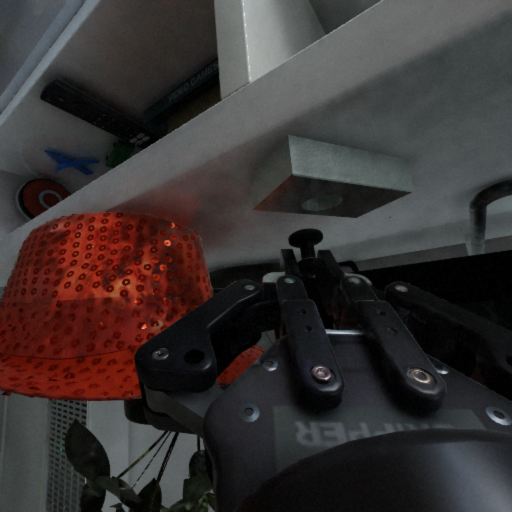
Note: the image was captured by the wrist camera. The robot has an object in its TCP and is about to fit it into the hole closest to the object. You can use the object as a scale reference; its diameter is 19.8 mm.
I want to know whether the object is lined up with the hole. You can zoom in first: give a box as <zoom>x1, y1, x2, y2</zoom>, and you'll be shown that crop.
<zoom>230, 140, 380, 290</zoom>
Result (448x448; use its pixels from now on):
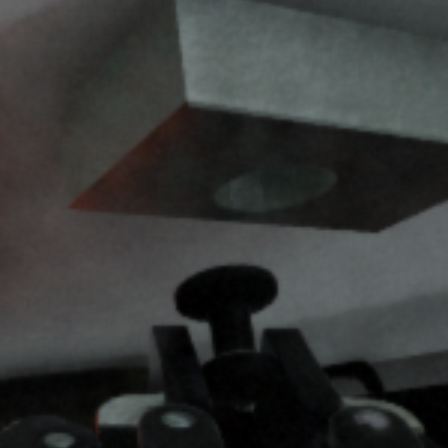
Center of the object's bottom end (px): (224, 287)
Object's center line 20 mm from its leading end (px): (240, 383)
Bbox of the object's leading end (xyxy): [173, 262, 276, 309]
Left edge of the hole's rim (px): (213, 199)
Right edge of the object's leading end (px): (276, 277)
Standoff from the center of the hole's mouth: 17.6 mm
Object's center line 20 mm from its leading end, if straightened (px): (237, 388)
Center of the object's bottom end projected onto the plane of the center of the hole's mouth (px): (214, 201)

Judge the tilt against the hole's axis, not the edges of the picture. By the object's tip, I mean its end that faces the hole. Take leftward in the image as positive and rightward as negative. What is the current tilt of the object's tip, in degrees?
2.4°

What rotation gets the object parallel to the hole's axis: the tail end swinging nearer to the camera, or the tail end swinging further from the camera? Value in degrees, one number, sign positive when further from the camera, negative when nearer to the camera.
11.8

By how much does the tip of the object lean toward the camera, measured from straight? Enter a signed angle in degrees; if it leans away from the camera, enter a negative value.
-11.8°
